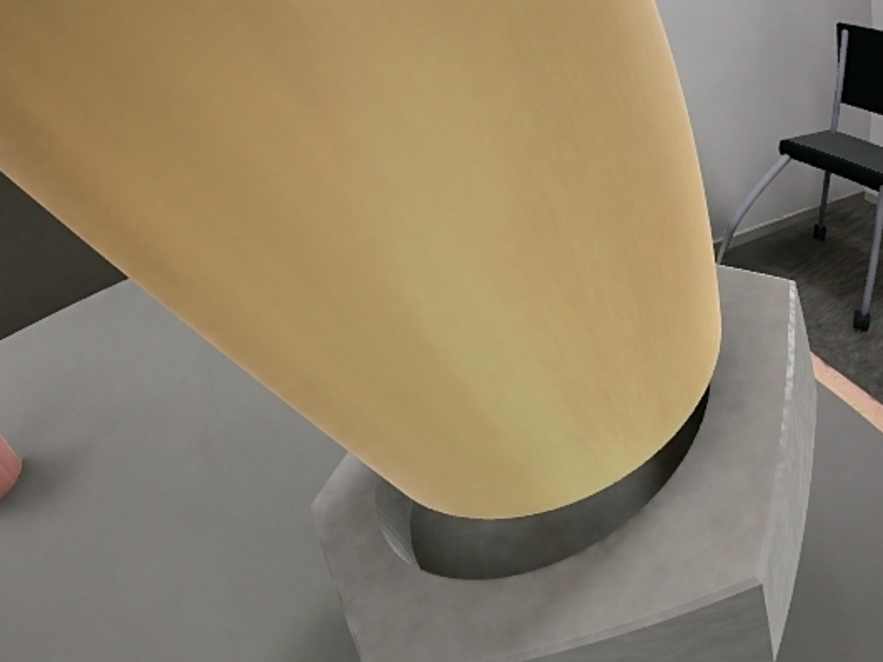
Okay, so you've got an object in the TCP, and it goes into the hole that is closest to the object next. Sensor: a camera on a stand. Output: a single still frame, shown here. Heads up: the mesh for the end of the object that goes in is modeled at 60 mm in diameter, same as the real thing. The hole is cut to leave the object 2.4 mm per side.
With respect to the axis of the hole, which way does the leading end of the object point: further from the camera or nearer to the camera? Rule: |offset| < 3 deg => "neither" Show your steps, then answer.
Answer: If it were straight, the object would be seen about 58° from end-on
It's seen about 53° from end-on
Its rear end leans 58 - 53 = 5° nearer to the camera, so its leading end points further from the camera
Answer: further
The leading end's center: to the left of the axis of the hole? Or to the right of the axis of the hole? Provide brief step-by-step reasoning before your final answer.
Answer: Leading end at [538, 361], hole at [526, 411]
Gap along the axis ≈ 10.2 mm
Pushed straight in, it lands at [566, 406]
Its miss has a component of 36.2 px to the right
Scale that way ≈ 5.92 px/mm
Offset = 36.2 / 5.92 = 6.1 mm
Answer: right
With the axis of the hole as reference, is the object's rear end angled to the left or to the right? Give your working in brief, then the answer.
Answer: Leading end at [538, 361]
50 mm back along its center line: [349, 68]
If it were straight, that would be at [333, 80]
The difference has a component of 17.4 px to the right
At about 8.11 px/mm, that's 17.4 / 8.11 = 2.1 mm
Its rear end leans asin(2.1 / 50) = 2° that way, so its leading end points to the left
Answer: right
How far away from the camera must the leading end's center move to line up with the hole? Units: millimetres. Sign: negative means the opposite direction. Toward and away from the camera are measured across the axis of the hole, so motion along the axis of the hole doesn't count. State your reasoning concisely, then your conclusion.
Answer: Leading end at [538, 361], hole at [526, 411]
Gap along the axis ≈ 10.2 mm
Pushed straight in, it lands at [566, 406]
Its miss has a component of 18.0 px nearer to the camera
Scale that way ≈ 3.55 px/mm
Offset = 18.0 / 3.55 = 5.1 mm
Answer: 5.1
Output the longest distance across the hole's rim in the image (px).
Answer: 376
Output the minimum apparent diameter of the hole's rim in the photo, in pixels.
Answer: 232
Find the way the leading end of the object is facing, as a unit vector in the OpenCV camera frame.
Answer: [0.57, 0.66, 0.49]
